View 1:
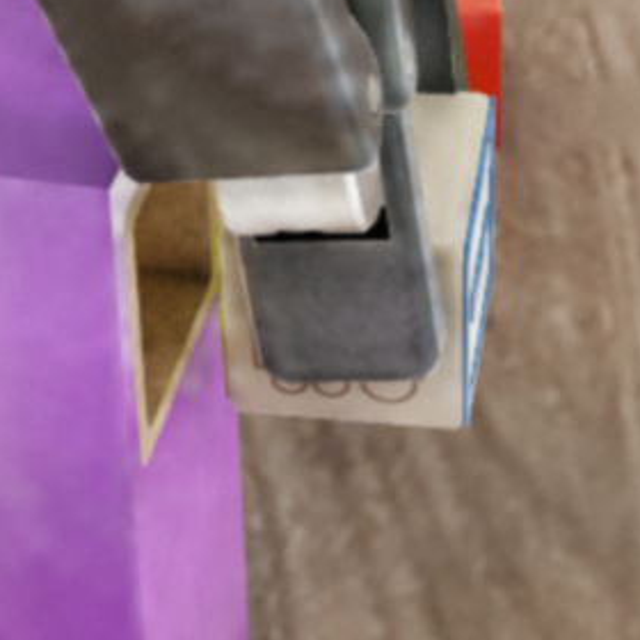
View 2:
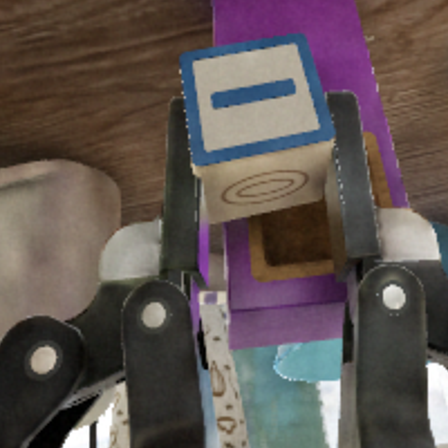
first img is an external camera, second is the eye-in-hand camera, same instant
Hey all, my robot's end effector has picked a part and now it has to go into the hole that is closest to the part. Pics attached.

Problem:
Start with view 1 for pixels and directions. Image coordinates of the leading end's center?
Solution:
(238, 245)
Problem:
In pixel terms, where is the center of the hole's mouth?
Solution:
(174, 252)
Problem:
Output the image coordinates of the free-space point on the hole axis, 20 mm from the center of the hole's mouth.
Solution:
(338, 272)
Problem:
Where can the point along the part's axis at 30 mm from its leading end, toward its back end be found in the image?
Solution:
(478, 264)
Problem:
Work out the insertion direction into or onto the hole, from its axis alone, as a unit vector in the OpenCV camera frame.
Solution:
[-0.96, -0.12, 0.26]
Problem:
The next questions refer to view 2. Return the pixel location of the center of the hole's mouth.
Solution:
(319, 199)
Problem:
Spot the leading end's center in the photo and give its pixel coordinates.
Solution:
(254, 161)
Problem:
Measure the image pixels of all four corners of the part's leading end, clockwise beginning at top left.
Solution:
(190, 122), (297, 104), (324, 205), (203, 228)
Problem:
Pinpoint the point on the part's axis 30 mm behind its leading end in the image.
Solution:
(249, 91)
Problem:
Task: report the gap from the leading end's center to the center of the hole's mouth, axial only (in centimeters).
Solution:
0.35 cm
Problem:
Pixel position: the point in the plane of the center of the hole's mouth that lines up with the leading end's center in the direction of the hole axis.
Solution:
(253, 168)
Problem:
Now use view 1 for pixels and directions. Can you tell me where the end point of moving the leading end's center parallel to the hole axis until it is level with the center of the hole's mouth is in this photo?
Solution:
(211, 242)
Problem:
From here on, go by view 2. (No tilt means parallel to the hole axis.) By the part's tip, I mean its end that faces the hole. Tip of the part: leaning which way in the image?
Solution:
Right
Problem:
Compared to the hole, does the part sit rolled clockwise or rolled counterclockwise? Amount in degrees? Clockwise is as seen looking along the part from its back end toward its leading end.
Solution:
Counterclockwise, 5°
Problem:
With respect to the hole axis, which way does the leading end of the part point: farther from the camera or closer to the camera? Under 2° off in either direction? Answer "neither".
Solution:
neither
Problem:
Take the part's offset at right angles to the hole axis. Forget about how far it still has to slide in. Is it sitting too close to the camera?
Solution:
No
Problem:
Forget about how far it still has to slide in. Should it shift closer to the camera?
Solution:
Yes
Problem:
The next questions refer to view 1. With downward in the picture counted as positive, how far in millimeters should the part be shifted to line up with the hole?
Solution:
+1.8 mm
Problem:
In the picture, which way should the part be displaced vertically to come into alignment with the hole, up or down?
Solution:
Down
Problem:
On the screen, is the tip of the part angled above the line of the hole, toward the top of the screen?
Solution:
No
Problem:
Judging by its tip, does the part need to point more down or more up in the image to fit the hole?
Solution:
up
